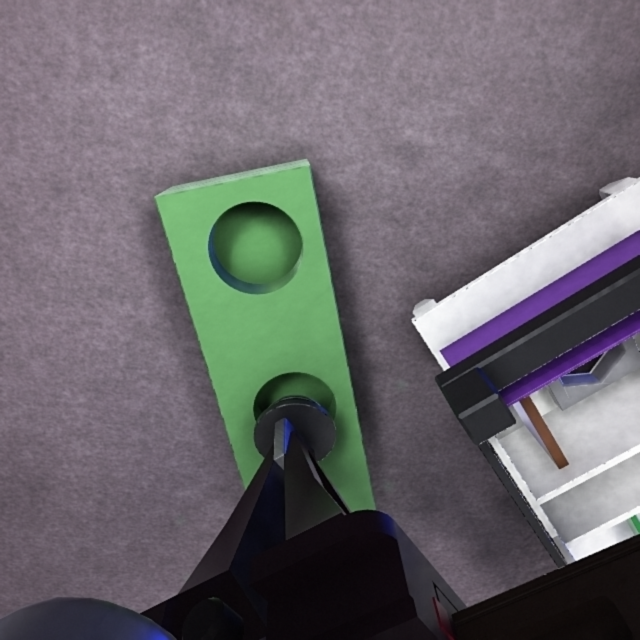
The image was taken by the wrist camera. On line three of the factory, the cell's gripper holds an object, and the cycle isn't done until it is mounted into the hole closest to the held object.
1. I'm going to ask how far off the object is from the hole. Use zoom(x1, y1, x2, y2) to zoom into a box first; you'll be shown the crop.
zoom(210, 360, 350, 500)
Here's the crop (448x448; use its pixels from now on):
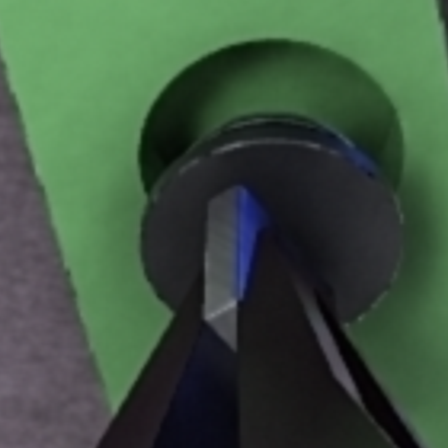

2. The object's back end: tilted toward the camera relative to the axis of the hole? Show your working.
Leading end at (271, 181)
10 mm back along its center line: (272, 236)
If it were straight, that would be at (272, 229)
The difference has a component of 7.4 px away from the camera
At about 7.42 px/mm, that's 7.4 / 7.42 = 1.0 mm
Its back end leans asin(1.0 / 10) = 6° that way, so its leading end points toward the camera
Answer: no
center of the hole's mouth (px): (272, 157)
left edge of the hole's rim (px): (138, 162)
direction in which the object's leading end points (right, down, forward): [-0.05, -0.46, 0.89]
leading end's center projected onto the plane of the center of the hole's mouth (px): (271, 176)
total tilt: 6 degrees
